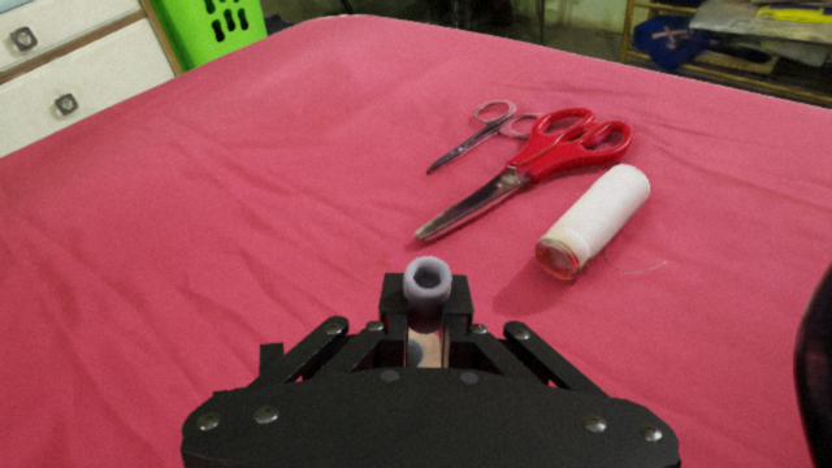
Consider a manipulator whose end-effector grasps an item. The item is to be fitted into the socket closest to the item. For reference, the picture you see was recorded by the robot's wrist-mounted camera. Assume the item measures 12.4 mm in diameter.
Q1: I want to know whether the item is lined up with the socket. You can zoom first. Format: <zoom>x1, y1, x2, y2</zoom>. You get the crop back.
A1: <zoom>340, 210, 540, 410</zoom>
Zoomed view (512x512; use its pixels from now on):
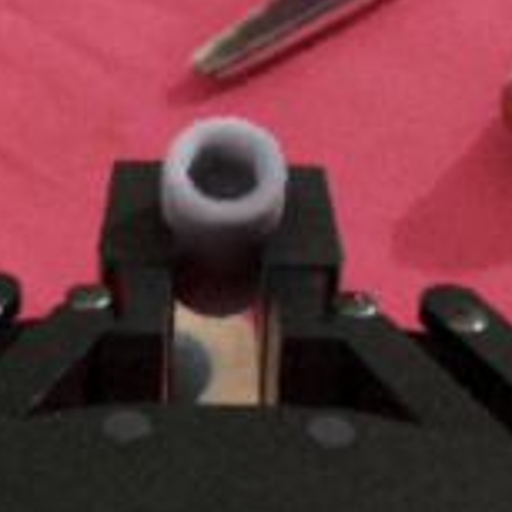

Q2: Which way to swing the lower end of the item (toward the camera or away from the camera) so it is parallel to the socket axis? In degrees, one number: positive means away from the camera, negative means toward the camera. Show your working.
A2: If it were straight, the item would be seen about 43° from end-on
It's seen about 24° from end-on
Its top leans 43 - 24 = 19° toward the camera, so its lower end points away from the camera
So: -19

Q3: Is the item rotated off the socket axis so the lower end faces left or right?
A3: Left

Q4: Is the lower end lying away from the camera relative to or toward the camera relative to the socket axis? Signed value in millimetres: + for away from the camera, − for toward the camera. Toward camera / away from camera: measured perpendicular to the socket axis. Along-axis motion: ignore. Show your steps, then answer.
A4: Lower end at [216, 269], socket at [157, 373]
Gap along the axis ≈ 18.0 mm
Pushed straight in, it lands at [235, 369]
Its miss has a component of 13.4 px toward the camera
Scale that way ≈ 6.52 px/mm
Offset = 13.4 / 6.52 = 2.1 mm
So: -2.1

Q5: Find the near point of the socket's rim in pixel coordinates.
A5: [165, 417]

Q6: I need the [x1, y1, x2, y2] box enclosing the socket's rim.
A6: [103, 330, 211, 418]

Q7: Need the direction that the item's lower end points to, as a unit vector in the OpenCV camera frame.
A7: [-0.02, 0.53, 0.85]

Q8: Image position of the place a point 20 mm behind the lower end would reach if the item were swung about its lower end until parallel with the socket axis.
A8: [192, 140]
